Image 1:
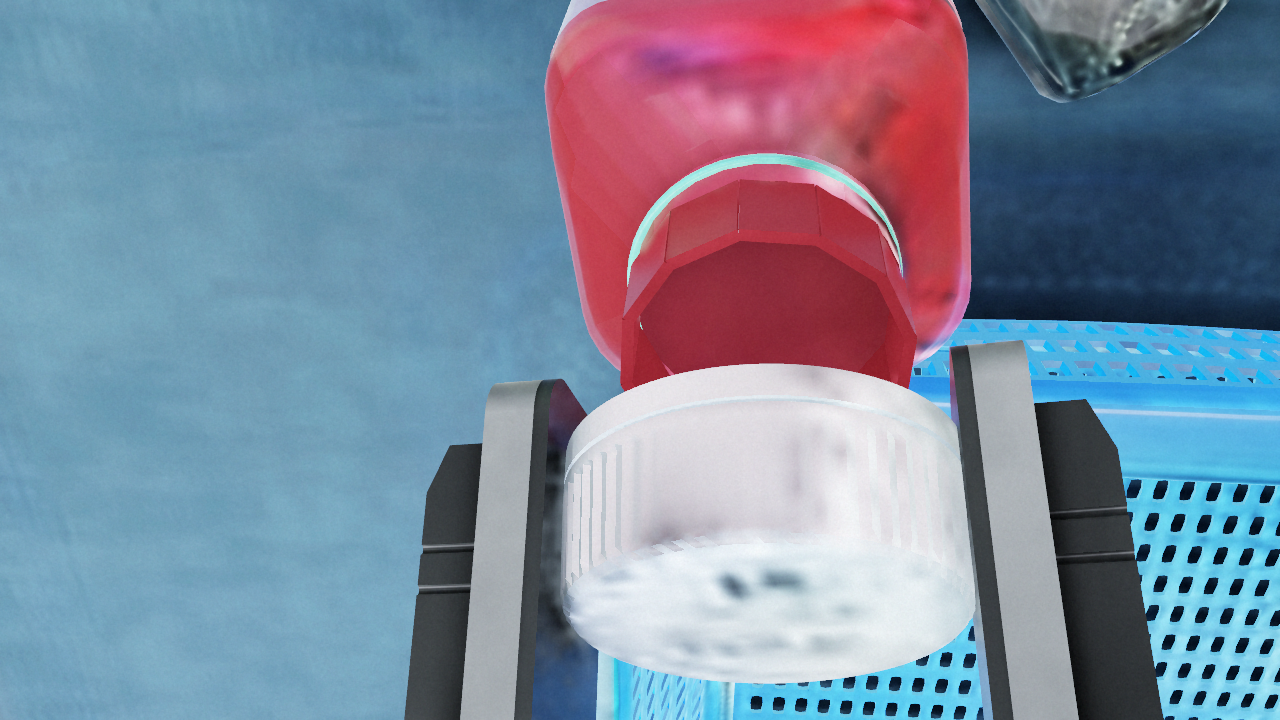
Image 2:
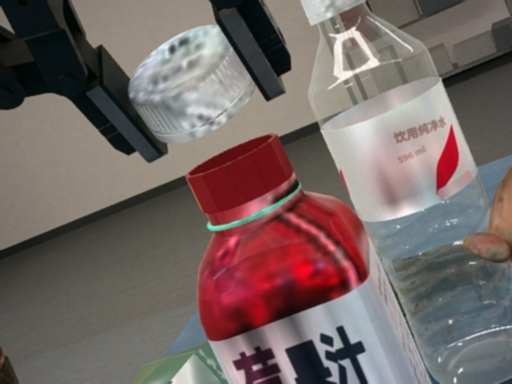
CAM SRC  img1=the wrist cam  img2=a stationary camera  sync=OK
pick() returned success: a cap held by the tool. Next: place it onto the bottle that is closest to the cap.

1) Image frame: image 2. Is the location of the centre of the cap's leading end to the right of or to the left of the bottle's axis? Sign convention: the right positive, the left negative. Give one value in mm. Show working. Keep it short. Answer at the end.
Leading end at x=203, y=100, bottle at x=230, y=155
Gap along the axis ≈ 20.2 mm
Pushed straight on, it lands at x=229, y=155
Its miss has a component of 1.2 px to the left
Scale that way ≈ 2.97 px/mm
Offset = 1.2 / 2.97 = 0.4 mm
Answer: -0.4

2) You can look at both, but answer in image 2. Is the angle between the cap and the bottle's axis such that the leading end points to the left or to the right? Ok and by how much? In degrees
8° right

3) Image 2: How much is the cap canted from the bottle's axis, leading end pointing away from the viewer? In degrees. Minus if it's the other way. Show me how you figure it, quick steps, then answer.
If it were straight, the cap would be seen about 87° from end-on
It's seen about 62° from end-on
Its tail end leans 87 - 62 = 25° toward the viewer, so its leading end points away from the viewer
Answer: 25

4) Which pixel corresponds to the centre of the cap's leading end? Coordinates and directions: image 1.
x=762, y=466

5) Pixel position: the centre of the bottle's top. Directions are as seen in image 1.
x=765, y=362

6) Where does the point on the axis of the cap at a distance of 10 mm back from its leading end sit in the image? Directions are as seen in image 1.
x=765, y=557

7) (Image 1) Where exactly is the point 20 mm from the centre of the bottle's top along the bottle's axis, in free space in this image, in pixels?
x=767, y=467

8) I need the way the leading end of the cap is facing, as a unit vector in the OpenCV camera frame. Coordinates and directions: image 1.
[0.03, -0.85, 0.52]

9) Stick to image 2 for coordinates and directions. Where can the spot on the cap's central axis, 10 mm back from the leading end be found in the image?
x=188, y=78

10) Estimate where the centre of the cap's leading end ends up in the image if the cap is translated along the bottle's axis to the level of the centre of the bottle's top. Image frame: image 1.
x=761, y=360
